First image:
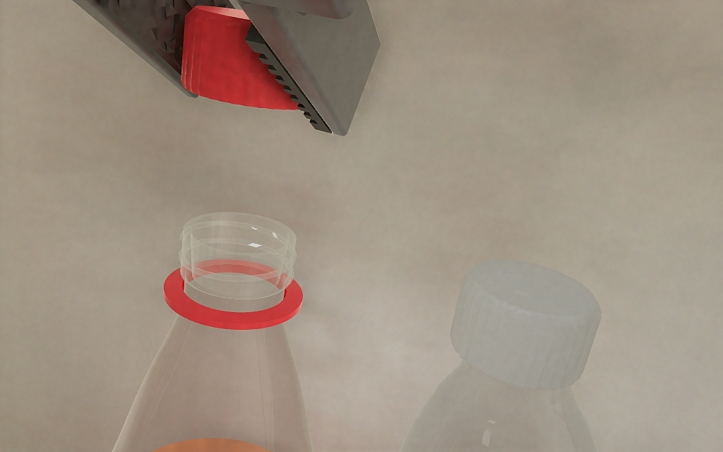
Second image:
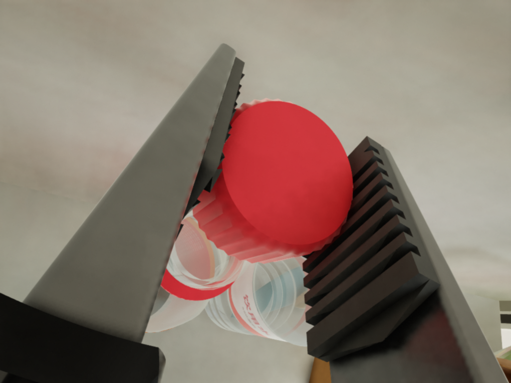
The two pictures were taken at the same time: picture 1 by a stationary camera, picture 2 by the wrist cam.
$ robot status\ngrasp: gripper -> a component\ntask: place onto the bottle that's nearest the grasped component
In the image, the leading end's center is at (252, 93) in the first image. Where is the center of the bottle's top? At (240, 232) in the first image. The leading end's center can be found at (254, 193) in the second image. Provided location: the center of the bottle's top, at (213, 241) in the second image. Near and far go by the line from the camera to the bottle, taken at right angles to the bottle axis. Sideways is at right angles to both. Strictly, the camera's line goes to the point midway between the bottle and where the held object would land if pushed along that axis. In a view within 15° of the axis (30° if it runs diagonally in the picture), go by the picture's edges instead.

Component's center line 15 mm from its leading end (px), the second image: (288, 171)
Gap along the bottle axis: 0.0303 m
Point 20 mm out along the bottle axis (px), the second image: (241, 229)
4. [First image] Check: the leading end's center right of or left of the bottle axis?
Left
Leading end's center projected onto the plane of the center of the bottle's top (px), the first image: (239, 222)
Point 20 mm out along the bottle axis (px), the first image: (249, 147)
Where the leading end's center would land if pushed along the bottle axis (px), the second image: (208, 220)
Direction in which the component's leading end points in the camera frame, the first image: [-0.16, 0.93, 0.34]
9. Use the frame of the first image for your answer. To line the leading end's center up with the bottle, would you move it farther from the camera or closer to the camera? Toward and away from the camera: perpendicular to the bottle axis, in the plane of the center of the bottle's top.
Closer
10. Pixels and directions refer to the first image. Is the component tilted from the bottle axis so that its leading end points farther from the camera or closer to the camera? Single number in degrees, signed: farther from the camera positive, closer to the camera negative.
-1
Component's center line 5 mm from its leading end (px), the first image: (254, 70)
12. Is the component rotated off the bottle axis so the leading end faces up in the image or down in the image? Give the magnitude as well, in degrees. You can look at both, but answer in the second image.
Down, 1°
